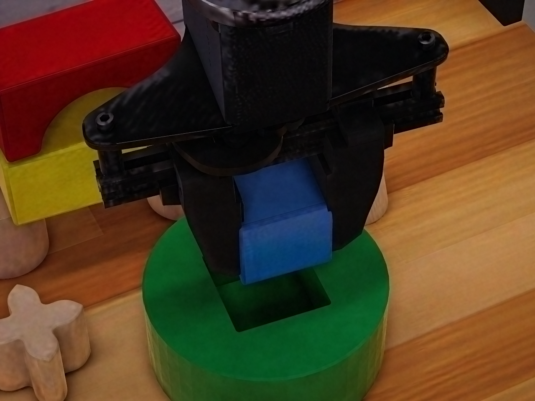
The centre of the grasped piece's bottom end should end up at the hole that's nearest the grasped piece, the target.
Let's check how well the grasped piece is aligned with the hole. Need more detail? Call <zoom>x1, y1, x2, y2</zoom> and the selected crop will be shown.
<zoom>140, 40, 440, 340</zoom>
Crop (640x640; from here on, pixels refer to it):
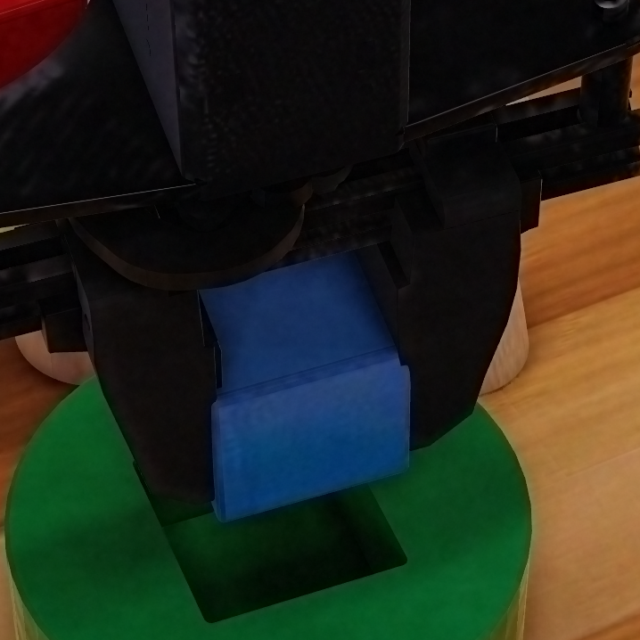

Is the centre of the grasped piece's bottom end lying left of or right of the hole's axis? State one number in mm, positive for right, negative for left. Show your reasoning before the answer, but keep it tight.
Leading end at (282, 418), hole at (267, 510)
Gap along the axis ≈ 14.2 mm
Pushed straight in, it lands at (282, 482)
Its miss has a component of 15.0 px right
Scale that way ≈ 6.76 px/mm
Offset = 15.0 / 6.76 = 2.2 mm
=> 2.2

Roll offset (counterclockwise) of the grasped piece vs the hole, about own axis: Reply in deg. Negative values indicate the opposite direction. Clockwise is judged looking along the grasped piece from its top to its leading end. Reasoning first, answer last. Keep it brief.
Across its leading end, its midline runs from (187, 444) to (375, 392)
Matched to the hole, that would run from (189, 448) to (373, 389)
So it's rolled about 3° clockwise
=> -3

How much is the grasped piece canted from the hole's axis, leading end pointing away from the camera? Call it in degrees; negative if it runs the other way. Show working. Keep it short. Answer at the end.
Leading end at (282, 418)
20 mm back along its center line: (278, 332)
If it were straight, that would be at (281, 322)
The difference has a component of 9.5 px toward the camera
At about 5.15 px/mm, that's 9.5 / 5.15 = 1.8 mm
Its top leans asin(1.8 / 20) = 5° that way, so its leading end points away from the camera
=> 5

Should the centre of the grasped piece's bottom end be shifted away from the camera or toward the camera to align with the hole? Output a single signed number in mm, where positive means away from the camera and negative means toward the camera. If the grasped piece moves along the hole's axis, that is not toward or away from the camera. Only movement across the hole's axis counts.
-5.5

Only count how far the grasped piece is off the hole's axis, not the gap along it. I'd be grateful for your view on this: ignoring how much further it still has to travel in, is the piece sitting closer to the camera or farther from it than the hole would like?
farther

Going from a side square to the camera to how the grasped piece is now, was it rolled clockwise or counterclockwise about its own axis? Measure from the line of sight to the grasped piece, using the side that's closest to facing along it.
Counterclockwise

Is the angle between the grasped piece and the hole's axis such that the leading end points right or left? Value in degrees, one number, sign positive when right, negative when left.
1
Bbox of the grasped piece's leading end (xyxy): [157, 315, 410, 527]
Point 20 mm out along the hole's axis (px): (266, 419)
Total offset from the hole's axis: 5.9 mm
